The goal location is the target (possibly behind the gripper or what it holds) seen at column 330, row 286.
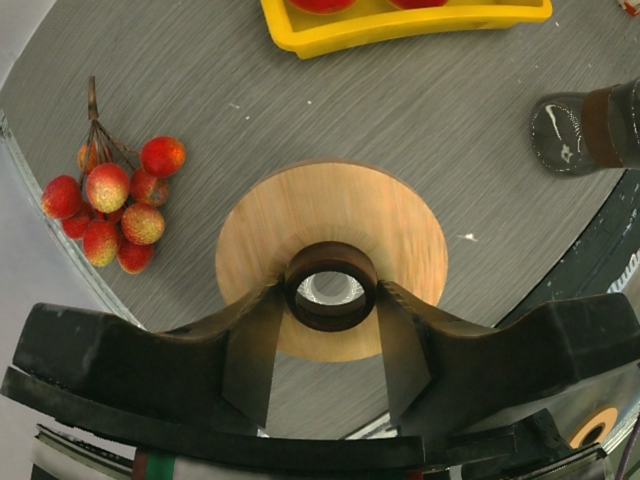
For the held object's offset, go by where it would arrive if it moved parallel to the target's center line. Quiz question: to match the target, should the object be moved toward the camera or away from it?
Away from it
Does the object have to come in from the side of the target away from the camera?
No
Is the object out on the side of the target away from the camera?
No
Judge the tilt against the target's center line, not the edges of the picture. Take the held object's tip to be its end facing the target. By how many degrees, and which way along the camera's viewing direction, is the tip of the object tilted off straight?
15° toward the camera
